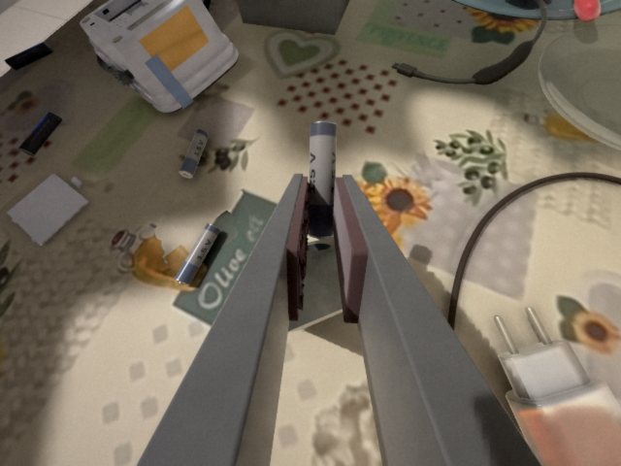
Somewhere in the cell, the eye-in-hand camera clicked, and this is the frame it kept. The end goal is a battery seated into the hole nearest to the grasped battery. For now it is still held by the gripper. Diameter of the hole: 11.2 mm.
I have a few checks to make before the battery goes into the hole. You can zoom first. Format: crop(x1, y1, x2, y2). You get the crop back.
crop(230, 130, 390, 290)
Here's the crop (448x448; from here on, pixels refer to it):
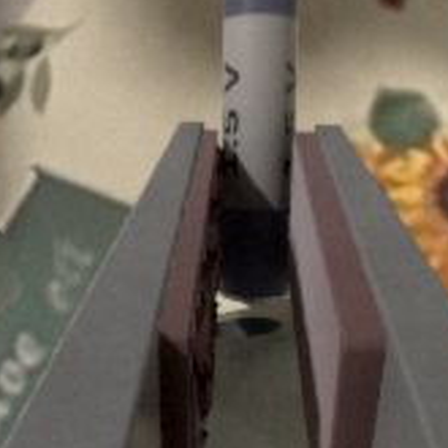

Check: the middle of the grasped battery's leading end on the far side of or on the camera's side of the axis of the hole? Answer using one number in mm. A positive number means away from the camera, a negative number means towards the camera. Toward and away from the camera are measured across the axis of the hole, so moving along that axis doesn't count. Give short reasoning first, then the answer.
Leading end at [254, 304], hole at [242, 326]
Gap along the axis ≈ 3.4 mm
Pushed straight in, it lands at [256, 326]
Its miss has a component of 0.4 px towards the camera
Scale that way ≈ 1.74 px/mm
Offset = 0.4 / 1.74 = 0.2 mm
So: -0.2

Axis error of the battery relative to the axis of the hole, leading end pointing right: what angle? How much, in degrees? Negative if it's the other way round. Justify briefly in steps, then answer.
Leading end at [254, 304]
30 mm back along its center line: [259, 91]
If it were straight, that would be at [238, 92]
The difference has a component of 20.7 px right
At about 7.27 px/mm, that's 20.7 / 7.27 = 2.8 mm
Its tail end leans asin(2.8 / 30) = 5° that way, so its leading end points left
So: -5

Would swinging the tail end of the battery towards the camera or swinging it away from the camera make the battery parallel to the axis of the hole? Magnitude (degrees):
1° towards

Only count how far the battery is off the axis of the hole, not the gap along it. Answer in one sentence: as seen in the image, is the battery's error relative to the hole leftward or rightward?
Its error is rightward.

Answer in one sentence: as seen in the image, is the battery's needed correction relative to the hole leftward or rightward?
Its needed correction is leftward.

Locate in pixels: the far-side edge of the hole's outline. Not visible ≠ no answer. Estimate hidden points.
[242, 317]

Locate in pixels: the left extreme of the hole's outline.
[204, 329]

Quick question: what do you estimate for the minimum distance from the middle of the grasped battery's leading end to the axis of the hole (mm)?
2.0
